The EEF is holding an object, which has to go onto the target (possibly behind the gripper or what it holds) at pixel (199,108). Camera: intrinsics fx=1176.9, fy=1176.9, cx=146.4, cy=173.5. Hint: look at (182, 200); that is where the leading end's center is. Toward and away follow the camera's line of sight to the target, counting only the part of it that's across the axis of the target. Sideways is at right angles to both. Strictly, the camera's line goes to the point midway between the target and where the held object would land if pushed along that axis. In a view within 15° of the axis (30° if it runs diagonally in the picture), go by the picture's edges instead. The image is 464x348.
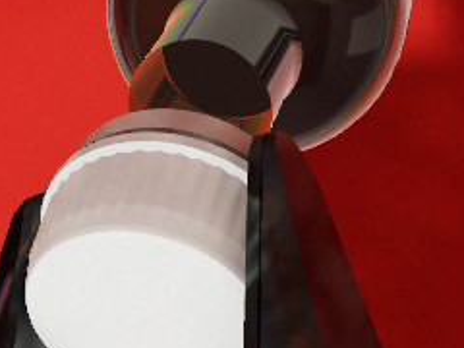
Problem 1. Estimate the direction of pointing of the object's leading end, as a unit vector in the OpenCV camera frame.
[0.23, -0.64, 0.73]

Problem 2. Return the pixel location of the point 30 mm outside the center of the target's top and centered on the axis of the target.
(112, 264)

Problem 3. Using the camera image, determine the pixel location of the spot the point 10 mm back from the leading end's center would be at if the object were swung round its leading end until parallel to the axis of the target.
(155, 255)

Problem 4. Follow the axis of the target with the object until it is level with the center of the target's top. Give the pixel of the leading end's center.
(209, 145)

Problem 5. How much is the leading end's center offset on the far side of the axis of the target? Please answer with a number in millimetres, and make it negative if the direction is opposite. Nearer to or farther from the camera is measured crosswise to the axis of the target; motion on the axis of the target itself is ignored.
3

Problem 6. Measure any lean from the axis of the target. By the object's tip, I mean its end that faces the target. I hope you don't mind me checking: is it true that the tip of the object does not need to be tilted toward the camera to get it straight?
Yes

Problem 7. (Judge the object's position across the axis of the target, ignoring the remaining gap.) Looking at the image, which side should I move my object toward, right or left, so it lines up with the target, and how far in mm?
Left, 3 mm

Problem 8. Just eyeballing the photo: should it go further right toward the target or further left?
It should go further left.

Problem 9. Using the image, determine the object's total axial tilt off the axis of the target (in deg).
14
